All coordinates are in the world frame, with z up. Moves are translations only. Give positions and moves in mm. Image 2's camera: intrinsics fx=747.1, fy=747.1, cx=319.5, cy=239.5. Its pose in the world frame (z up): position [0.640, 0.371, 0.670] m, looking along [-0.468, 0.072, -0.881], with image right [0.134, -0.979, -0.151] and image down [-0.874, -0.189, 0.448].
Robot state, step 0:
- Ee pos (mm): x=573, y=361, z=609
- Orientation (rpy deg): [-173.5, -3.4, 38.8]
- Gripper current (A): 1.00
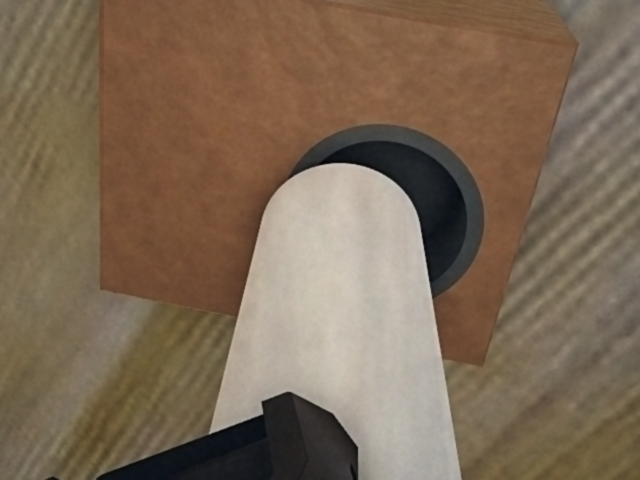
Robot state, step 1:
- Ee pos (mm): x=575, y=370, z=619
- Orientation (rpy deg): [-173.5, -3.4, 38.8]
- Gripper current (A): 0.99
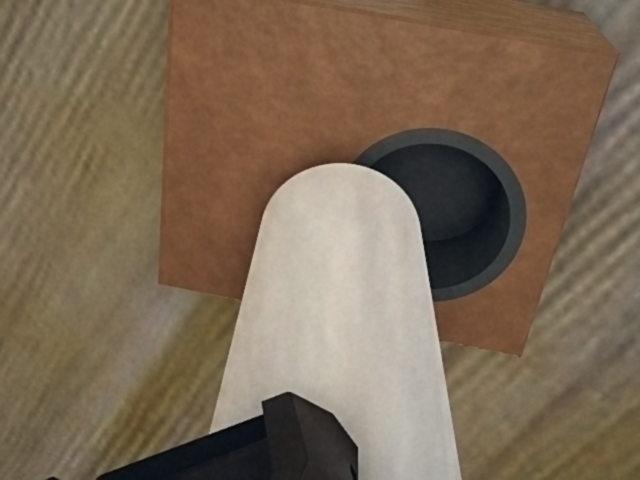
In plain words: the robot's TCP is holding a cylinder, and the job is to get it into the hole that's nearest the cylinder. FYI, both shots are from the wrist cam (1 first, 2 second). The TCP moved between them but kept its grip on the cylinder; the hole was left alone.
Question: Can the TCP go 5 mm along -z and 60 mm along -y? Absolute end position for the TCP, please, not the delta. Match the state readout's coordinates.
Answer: x=575, y=310, z=614

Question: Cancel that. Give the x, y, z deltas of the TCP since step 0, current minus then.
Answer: x=2, y=9, z=10

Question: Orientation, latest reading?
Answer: [-173.5, -3.4, 38.8]
